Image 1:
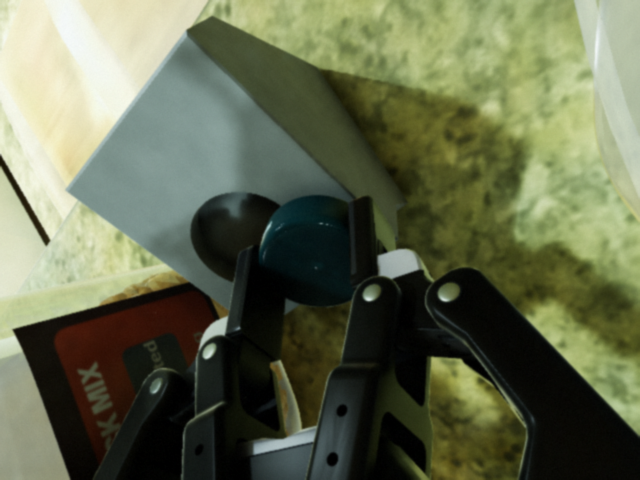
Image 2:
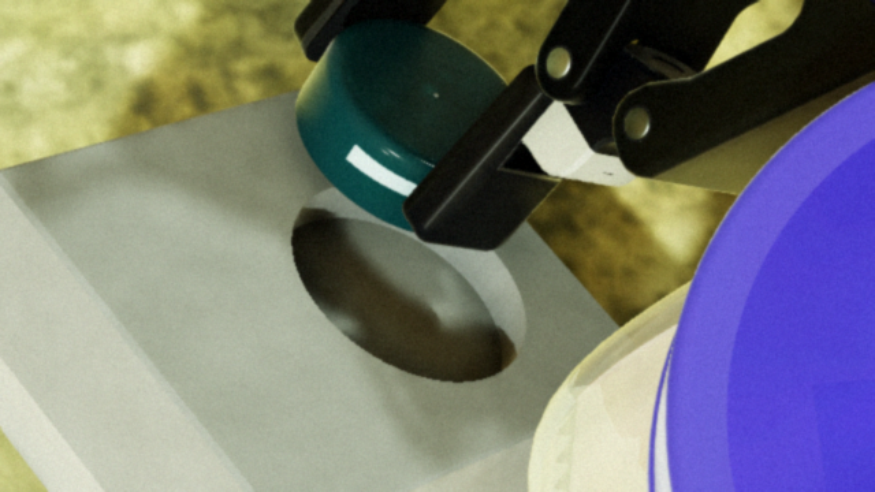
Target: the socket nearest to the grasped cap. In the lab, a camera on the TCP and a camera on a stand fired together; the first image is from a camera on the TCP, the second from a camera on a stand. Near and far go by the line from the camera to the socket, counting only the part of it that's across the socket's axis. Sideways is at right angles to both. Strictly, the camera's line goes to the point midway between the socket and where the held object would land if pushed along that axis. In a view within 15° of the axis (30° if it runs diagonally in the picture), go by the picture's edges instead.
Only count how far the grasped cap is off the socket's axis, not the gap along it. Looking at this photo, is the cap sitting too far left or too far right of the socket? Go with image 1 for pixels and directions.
It's sitting too far right.
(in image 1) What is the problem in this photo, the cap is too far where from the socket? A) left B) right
B
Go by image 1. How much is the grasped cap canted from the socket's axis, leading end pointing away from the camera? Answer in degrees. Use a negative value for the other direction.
-1
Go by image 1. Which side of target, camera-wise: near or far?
Near.
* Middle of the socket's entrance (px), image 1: [247, 243]
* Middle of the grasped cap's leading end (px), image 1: [320, 242]
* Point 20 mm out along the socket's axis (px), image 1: [234, 276]
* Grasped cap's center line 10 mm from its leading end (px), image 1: [317, 259]
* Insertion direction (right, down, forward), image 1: [0.10, -0.58, 0.81]
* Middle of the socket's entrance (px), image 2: [410, 280]
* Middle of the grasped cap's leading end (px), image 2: [397, 152]
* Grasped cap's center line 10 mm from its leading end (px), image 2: [423, 113]
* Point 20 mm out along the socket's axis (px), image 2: [463, 201]
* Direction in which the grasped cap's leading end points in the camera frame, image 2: [-0.47, 0.66, 0.59]
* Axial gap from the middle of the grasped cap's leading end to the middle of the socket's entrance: 3.0 mm
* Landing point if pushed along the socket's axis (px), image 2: [389, 163]
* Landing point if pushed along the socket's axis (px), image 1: [321, 237]
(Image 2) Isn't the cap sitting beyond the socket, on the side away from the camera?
Yes
